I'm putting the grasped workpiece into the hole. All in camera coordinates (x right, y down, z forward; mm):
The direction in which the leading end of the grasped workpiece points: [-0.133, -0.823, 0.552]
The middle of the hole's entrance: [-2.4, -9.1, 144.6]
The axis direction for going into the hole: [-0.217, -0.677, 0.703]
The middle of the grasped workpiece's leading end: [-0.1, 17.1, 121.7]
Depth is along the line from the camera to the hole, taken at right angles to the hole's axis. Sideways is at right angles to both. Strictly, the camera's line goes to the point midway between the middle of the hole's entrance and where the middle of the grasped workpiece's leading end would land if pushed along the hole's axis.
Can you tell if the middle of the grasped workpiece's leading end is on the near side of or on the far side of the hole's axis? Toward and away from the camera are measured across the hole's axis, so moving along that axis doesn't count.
far side

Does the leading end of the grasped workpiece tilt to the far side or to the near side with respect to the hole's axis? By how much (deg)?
near side, 11°

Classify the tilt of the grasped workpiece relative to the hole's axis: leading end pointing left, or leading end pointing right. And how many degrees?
right, 7°

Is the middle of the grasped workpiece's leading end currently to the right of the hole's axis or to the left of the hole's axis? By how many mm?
left, 5.8 mm
